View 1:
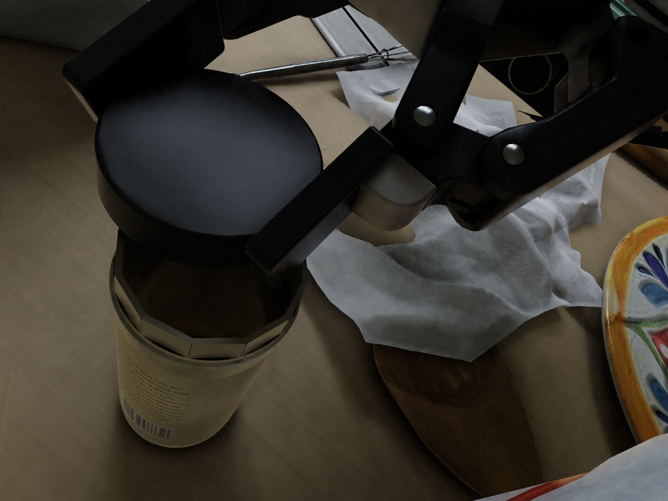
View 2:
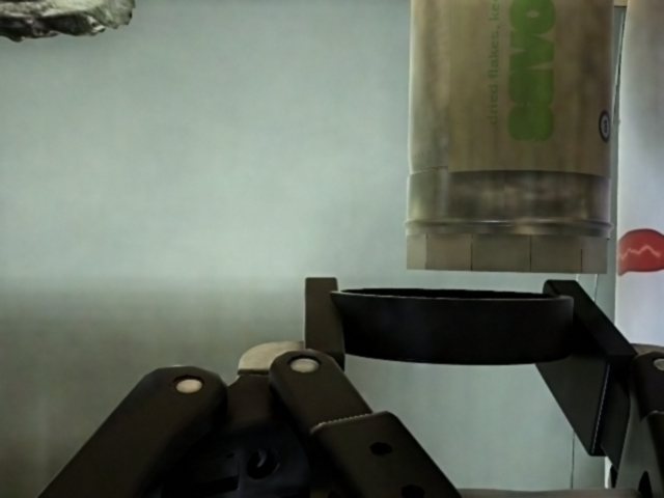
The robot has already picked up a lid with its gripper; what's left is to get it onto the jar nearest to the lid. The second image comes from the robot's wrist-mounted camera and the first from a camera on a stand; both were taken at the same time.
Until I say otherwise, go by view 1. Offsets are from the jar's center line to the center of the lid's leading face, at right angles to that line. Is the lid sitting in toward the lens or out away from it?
out
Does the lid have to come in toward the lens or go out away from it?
in
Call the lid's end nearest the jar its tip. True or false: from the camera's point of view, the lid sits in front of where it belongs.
False
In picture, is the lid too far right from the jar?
No
